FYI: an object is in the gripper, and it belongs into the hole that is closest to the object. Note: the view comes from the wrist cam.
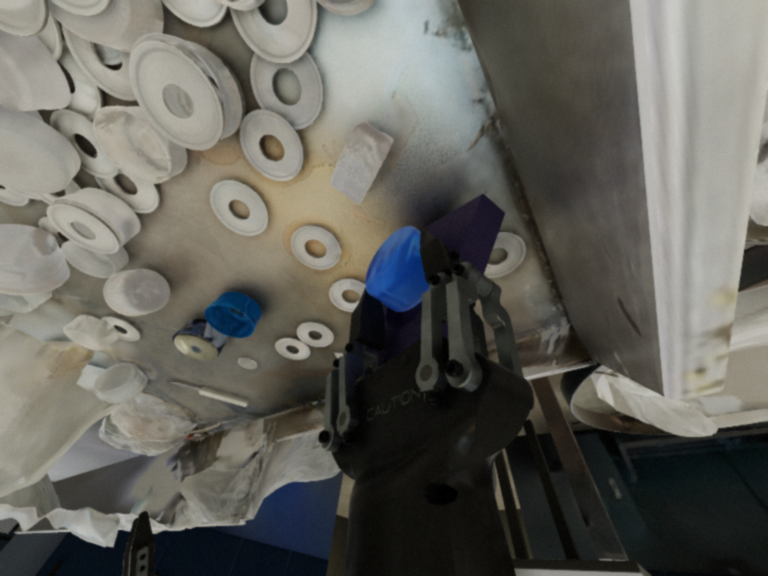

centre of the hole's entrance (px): [409, 293]
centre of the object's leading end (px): [413, 276]
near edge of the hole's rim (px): [425, 304]
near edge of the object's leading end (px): [433, 287]
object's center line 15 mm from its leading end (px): [398, 265]
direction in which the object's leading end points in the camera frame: [0.77, 0.47, 0.44]
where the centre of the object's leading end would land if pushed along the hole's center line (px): [419, 279]
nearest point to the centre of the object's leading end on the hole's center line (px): [404, 289]

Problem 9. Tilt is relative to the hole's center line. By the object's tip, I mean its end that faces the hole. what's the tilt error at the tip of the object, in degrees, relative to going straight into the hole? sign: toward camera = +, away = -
-8°

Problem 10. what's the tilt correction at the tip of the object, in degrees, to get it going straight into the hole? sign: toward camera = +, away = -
+8°
